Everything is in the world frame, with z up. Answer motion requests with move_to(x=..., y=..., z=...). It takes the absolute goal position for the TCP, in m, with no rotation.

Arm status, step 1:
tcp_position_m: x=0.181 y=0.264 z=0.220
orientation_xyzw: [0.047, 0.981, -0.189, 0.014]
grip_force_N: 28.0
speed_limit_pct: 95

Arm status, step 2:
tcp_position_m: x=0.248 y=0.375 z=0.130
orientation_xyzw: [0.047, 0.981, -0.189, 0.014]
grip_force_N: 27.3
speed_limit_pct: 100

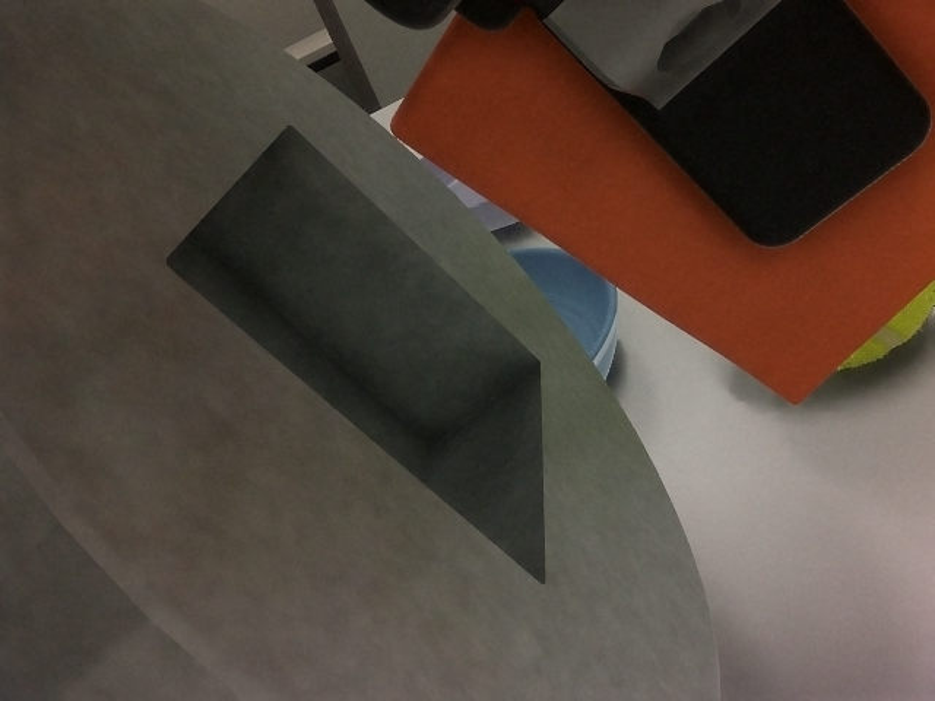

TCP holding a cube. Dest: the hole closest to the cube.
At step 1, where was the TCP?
x=0.181 y=0.264 z=0.220

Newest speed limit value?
100%

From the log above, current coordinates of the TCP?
x=0.248 y=0.375 z=0.130
